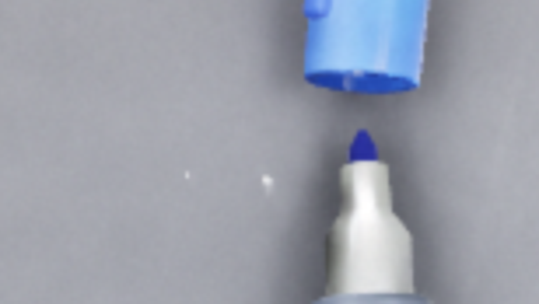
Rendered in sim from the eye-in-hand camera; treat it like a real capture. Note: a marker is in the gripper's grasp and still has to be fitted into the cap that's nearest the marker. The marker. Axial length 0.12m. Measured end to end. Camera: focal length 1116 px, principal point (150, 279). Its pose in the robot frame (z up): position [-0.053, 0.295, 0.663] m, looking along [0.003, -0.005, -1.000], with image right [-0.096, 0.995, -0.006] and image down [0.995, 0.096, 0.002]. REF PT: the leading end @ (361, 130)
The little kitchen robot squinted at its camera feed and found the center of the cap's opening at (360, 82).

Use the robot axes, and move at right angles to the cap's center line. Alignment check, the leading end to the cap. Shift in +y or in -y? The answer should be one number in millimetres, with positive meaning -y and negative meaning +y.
1.2

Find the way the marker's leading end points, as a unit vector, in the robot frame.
[-0.97, -0.10, -0.21]

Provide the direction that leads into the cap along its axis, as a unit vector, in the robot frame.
[-1.00, 0.00, 0.00]

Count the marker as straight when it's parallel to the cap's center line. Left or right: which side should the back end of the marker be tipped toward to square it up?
Left

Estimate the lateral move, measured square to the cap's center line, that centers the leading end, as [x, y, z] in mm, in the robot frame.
[0.0, -1.2, 1.9]

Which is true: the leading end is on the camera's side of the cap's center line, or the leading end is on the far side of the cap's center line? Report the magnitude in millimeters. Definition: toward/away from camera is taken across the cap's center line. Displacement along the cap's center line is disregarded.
Hard to tell from this view: somewhere between 7.0 mm to the camera's side and 5.0 mm to the far side. A closer look or another angle would help.
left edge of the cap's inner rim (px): (317, 80)
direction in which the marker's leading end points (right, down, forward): [-0.01, -0.98, 0.21]
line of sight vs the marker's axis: 71°

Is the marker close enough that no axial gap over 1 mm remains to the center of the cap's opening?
no
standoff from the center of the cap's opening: 7.0 mm
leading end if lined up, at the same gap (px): (356, 127)
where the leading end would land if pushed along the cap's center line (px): (366, 85)
